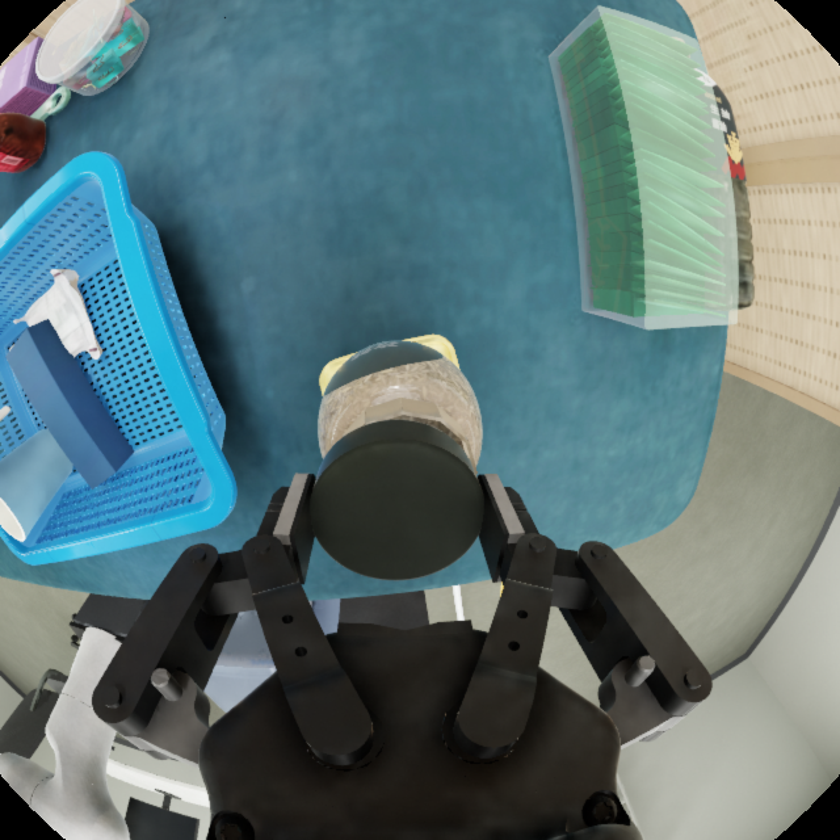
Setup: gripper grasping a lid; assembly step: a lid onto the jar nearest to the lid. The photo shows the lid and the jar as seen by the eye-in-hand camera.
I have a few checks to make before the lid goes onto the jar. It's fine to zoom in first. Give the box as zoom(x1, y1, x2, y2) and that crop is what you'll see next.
zoom(250, 320, 530, 600)
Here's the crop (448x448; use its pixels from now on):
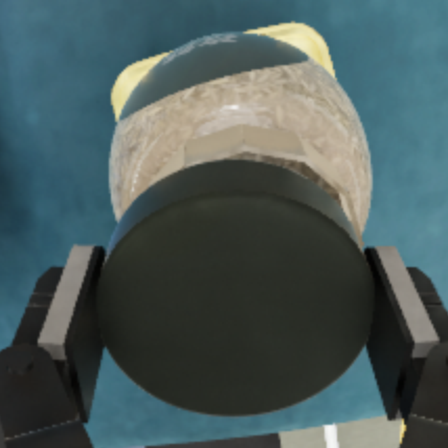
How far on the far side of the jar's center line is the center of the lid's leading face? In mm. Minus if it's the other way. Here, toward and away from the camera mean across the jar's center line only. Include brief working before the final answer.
Leading end at [234, 274], jar at [251, 253]
Gap along the axis ≈ 1.2 mm
Pushed straight on, it lands at [233, 271]
Its miss has a component of 16.2 px to the far side
Scale that way ≈ 3.42 px/mm
Offset = 16.2 / 3.42 = 4.7 mm
So: 4.7
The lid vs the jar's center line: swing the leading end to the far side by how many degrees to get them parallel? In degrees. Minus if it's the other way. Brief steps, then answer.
If it were straight, the lid would be seen about 33° from end-on
It's seen about 34° from end-on
Its rear end leans 34 - 33 = 1° to the far side, so its leading end points to the near side
So: 1
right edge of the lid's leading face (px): [359, 260]
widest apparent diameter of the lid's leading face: 251 px
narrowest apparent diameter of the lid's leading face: 211 px
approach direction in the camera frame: [-0.10, -0.37, 0.92]
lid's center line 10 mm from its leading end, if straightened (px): [236, 297]
